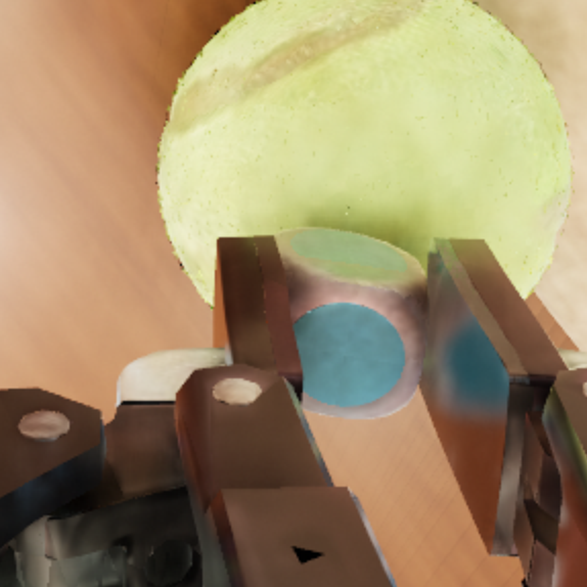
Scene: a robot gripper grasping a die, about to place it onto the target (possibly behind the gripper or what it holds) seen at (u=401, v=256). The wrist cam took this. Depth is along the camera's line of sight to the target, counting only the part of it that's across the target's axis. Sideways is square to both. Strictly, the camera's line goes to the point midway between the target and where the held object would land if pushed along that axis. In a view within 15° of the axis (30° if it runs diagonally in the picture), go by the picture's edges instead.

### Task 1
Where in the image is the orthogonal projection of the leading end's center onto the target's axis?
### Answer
(403, 260)
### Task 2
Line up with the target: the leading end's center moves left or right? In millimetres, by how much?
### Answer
Right, 10.9 mm
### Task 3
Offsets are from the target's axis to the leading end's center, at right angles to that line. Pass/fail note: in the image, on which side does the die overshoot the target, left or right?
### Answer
Left
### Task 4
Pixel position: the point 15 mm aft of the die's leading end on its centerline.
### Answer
(345, 332)
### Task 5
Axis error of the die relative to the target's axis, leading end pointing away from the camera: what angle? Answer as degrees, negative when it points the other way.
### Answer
6
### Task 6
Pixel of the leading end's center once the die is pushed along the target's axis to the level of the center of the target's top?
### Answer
(328, 285)
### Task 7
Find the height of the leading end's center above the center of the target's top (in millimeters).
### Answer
1.2 mm
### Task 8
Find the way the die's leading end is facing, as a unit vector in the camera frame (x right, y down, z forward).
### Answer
[0.02, -0.25, 0.97]
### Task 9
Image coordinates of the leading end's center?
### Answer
(329, 289)
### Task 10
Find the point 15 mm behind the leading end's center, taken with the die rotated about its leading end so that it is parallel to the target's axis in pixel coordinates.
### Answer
(348, 344)
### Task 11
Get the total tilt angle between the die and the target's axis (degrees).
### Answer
6°
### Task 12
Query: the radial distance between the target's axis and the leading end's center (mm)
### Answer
10.9 mm
